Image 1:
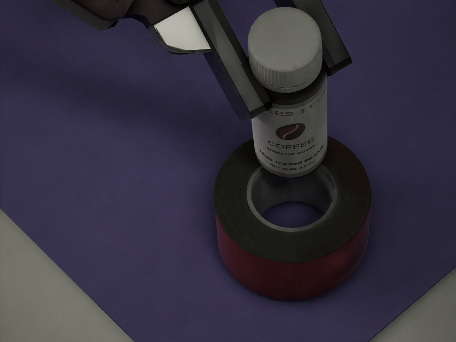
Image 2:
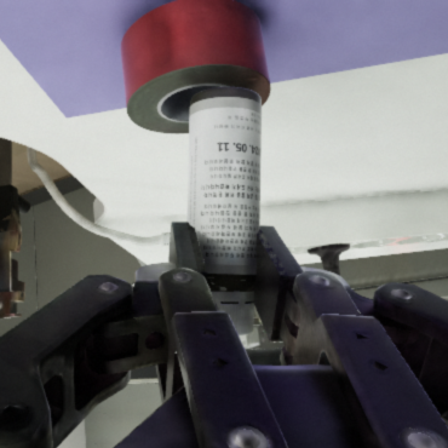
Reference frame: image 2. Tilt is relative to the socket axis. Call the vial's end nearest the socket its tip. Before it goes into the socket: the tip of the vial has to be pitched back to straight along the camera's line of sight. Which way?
Away from the lens

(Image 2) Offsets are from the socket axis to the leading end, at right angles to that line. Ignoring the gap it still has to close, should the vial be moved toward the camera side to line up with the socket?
No

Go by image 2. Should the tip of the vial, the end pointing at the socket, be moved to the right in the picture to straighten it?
No

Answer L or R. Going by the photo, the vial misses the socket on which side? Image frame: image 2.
R
